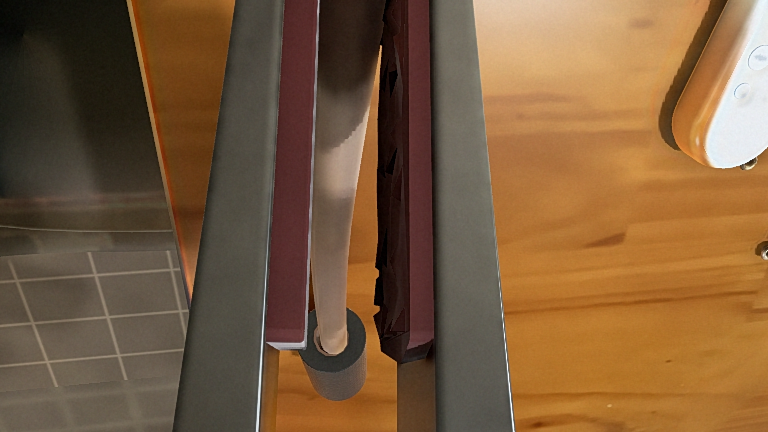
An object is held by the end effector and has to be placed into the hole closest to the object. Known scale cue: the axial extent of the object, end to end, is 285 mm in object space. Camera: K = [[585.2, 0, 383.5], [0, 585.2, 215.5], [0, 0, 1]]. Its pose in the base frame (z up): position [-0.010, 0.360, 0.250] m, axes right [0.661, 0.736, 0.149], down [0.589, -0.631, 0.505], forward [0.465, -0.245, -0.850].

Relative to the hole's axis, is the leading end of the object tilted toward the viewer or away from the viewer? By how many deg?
Away, 1.8 deg

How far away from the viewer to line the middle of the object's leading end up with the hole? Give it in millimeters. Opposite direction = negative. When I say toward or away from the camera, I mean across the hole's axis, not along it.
8.9

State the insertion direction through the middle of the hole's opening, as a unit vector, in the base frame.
[0.67, -0.53, -0.52]

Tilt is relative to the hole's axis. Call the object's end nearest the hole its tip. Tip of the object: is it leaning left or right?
Left.

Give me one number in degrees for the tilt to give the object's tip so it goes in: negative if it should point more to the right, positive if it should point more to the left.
-1.9°

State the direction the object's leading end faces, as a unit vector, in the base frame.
[0.64, -0.55, -0.54]

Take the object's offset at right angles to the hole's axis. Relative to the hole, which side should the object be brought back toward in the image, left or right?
Left

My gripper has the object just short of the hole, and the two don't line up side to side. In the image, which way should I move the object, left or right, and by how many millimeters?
Left, 0.7 mm

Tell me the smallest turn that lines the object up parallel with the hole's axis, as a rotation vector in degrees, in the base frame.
[0, -2, 2]

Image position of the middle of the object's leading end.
(333, 341)

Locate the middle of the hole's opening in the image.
(331, 337)

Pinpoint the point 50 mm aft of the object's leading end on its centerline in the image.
(330, 290)

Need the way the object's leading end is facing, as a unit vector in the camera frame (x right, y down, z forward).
[-0.06, 0.45, 0.89]

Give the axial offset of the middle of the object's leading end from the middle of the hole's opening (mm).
24.7 mm

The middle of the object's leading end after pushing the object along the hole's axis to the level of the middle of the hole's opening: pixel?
(337, 360)
